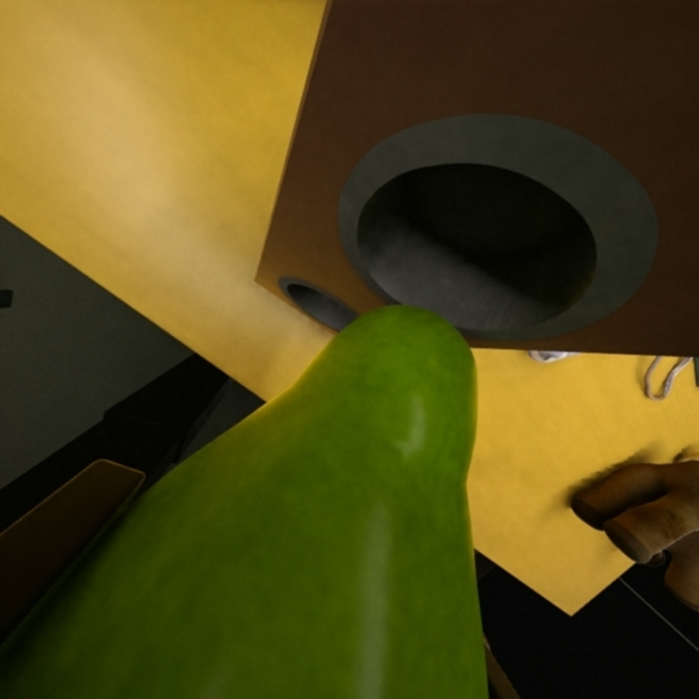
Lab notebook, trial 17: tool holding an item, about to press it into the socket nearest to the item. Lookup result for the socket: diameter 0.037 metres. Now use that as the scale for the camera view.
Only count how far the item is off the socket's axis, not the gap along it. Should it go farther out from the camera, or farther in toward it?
Farther in toward the camera, 13.4 mm.
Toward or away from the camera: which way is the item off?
Away from the camera
